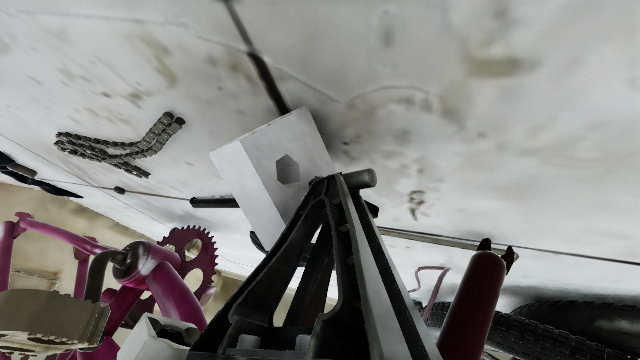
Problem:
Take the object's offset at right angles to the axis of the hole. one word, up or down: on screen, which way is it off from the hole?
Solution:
down

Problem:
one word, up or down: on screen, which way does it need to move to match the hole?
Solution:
up

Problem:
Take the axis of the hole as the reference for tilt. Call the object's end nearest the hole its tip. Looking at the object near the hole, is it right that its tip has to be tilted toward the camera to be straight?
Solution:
No

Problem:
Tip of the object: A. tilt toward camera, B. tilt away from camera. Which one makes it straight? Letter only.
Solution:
B

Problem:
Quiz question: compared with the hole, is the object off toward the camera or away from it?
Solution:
Away from it
